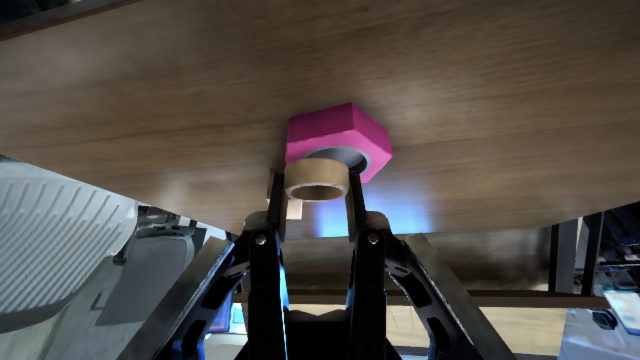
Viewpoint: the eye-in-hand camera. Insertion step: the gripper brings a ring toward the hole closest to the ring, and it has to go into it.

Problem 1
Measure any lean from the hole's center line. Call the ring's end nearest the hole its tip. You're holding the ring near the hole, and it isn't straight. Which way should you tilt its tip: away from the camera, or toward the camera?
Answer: away

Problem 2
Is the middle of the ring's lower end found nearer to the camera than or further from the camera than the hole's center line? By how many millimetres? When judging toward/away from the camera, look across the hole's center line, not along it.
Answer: nearer, 4 mm

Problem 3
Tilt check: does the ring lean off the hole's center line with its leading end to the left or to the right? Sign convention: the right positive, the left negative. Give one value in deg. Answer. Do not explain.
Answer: 0

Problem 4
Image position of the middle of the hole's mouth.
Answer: (334, 166)

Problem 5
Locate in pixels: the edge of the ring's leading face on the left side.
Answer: (284, 172)

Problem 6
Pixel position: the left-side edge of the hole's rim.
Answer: (302, 167)

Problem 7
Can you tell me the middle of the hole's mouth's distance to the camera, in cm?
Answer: 13.3 cm

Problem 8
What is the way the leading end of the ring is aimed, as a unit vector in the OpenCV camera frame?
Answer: [-0.02, -0.94, 0.35]

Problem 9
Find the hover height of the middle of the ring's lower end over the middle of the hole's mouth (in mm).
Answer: 6 mm

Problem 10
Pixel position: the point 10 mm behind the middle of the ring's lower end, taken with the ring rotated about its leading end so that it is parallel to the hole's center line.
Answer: (316, 185)

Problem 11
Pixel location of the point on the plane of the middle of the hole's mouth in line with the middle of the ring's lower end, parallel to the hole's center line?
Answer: (316, 164)
